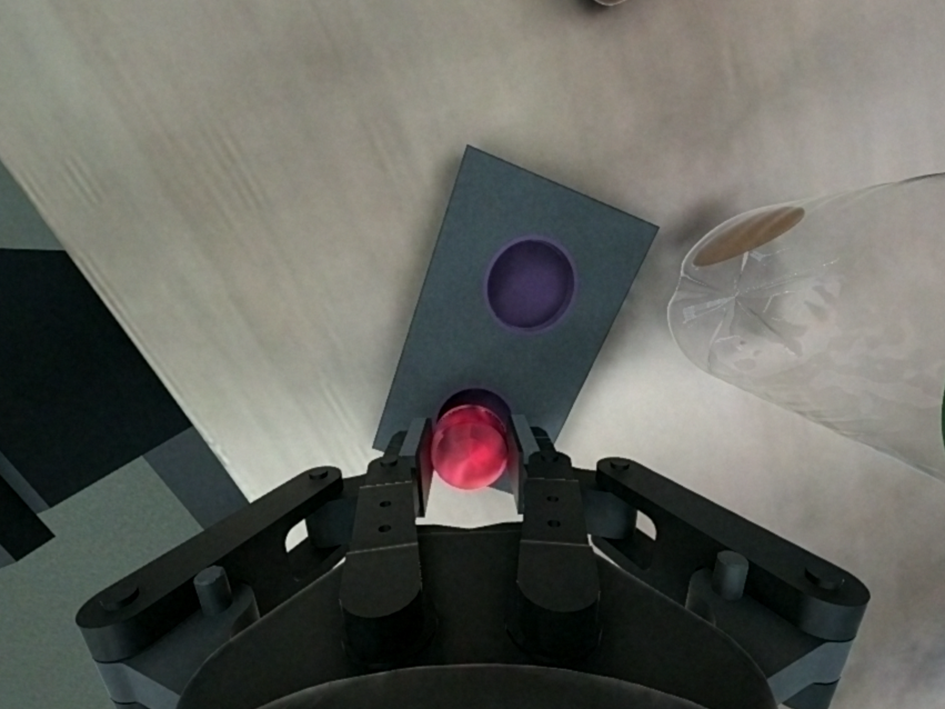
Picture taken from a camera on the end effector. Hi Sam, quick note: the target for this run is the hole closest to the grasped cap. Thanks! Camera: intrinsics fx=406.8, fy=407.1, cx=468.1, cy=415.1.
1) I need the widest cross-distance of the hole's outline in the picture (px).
77
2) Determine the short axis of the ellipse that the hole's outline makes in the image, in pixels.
72
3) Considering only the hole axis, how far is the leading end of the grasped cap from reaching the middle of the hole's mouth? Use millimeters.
7.9 mm
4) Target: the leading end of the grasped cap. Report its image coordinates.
(469,439)
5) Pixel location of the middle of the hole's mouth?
(474,425)
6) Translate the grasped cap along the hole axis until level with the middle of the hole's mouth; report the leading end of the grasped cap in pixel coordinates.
(469,432)
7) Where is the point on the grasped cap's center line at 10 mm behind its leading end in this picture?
(469,449)
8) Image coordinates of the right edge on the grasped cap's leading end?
(506,439)
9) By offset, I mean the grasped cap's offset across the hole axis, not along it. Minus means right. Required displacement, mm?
-2.1 mm
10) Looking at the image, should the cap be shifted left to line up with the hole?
No
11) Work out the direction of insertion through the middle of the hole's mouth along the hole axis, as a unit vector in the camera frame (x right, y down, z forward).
[0.01, -0.35, 0.94]
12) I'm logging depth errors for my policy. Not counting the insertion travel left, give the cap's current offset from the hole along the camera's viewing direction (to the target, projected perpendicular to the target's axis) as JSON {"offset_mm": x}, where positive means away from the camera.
{"offset_mm": 3.0}
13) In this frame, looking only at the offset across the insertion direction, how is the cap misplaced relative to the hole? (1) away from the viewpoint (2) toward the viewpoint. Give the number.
1
